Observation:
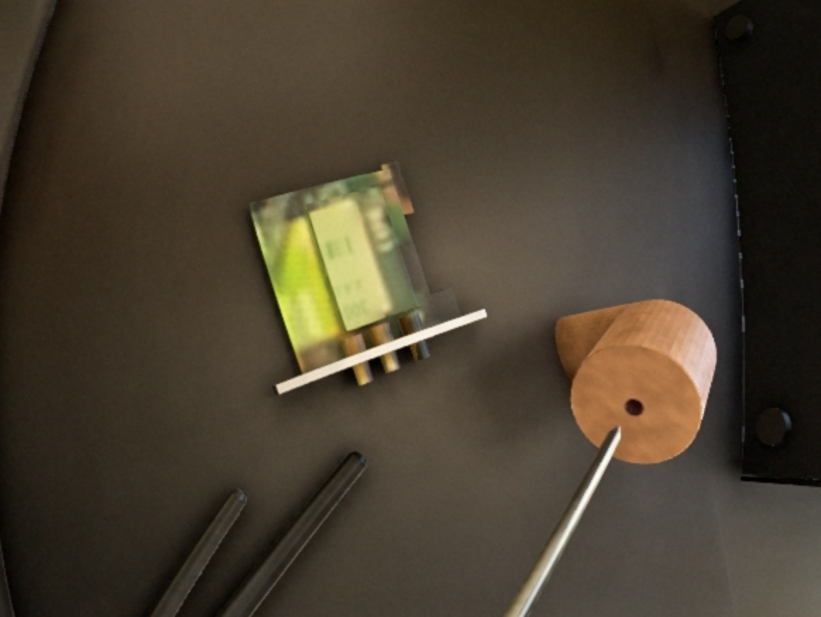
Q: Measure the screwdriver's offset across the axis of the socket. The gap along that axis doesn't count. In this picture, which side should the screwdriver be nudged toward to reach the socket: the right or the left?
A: It should be nudged toward the right.

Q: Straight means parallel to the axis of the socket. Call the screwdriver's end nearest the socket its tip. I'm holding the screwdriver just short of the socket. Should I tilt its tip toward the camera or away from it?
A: Toward the camera.

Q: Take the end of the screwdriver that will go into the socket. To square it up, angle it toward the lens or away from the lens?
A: Toward the lens
